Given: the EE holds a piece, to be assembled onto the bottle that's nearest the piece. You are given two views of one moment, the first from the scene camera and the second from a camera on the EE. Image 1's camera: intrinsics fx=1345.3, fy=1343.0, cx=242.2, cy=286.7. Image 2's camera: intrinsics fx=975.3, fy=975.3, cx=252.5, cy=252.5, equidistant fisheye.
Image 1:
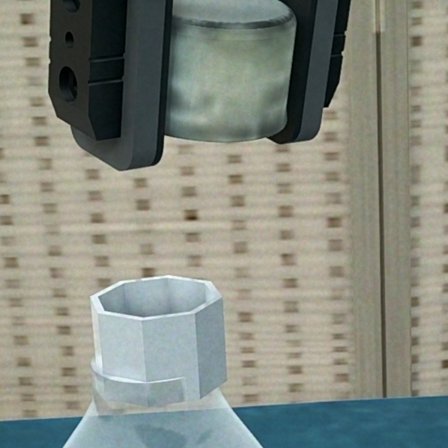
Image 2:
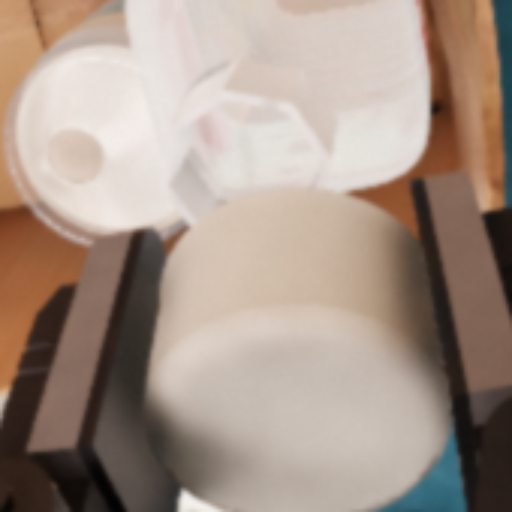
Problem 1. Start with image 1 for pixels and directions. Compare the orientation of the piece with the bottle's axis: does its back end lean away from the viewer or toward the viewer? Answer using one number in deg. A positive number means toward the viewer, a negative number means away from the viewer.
7

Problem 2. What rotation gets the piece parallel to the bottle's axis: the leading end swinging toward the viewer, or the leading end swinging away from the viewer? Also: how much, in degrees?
7 deg toward

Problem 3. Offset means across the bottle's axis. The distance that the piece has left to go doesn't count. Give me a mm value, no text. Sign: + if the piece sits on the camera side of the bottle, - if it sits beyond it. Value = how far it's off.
-3.1

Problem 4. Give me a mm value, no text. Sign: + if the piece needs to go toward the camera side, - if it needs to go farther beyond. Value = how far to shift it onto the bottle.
3.1
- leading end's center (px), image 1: (202, 113)
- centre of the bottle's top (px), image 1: (156, 296)
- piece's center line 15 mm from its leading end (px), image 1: (209, 36)
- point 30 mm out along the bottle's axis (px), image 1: (144, 147)
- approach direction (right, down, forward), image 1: [0.05, 0.94, 0.33]
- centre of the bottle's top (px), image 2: (243, 174)
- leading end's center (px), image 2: (298, 303)
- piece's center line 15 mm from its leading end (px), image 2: (297, 395)
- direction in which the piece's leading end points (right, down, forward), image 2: [0.04, -0.60, 0.80]
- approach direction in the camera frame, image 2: [0.14, -0.45, 0.88]
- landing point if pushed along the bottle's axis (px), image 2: (322, 184)
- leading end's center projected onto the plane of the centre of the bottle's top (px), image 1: (212, 287)

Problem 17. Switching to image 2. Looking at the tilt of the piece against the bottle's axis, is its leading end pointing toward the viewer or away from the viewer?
toward
